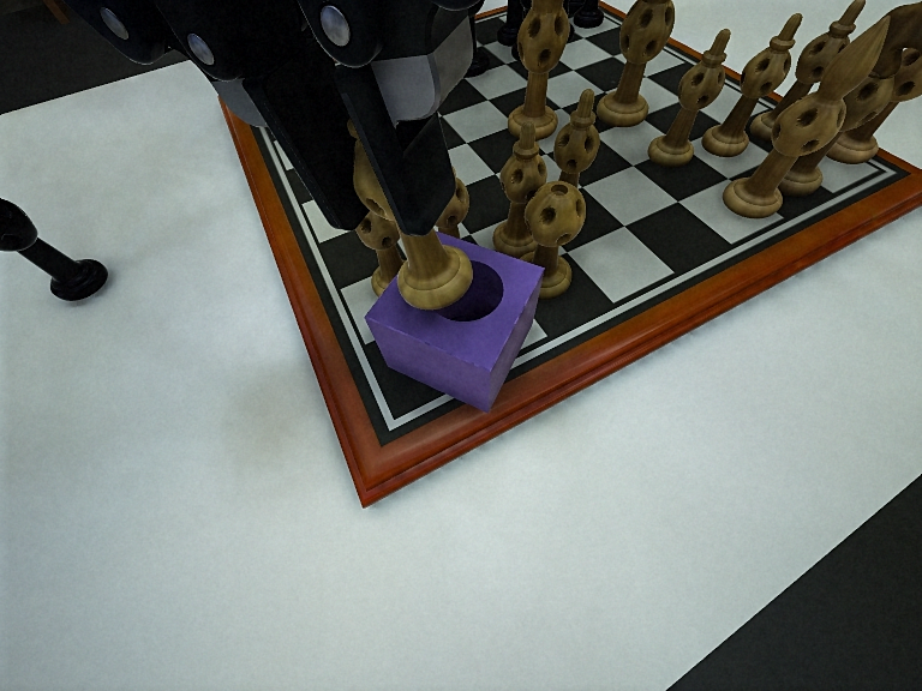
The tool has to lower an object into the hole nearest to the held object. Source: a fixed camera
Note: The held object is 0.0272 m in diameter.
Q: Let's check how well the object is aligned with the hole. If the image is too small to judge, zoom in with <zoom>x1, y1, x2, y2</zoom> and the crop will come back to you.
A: <zoom>340, 190, 570, 420</zoom>
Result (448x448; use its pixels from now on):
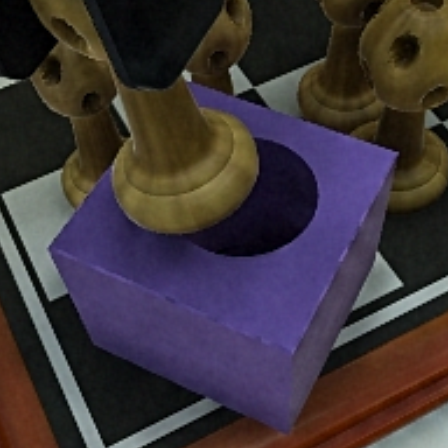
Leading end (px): (189, 179)
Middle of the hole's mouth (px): (242, 193)
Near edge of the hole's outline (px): (250, 256)
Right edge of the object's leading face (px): (259, 163)
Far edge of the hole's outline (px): (235, 137)
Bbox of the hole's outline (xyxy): [167, 137, 318, 256]
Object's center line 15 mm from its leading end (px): (164, 120)
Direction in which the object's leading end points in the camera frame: [0.22, 0.54, 0.81]
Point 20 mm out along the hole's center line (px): (238, 122)
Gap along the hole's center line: 9.7 mm
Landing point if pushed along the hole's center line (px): (194, 211)
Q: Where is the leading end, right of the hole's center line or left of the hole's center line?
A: Left
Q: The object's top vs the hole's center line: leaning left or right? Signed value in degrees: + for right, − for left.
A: -10
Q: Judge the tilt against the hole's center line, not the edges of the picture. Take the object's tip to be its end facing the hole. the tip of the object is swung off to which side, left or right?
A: right
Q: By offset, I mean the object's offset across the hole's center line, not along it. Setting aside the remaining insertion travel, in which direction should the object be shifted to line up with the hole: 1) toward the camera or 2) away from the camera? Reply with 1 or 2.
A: 2
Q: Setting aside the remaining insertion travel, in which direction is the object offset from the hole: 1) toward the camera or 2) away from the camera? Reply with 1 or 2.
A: 1
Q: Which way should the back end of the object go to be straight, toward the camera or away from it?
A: Toward the camera, by 5°.
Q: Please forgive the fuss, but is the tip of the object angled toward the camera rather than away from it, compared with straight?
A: Yes
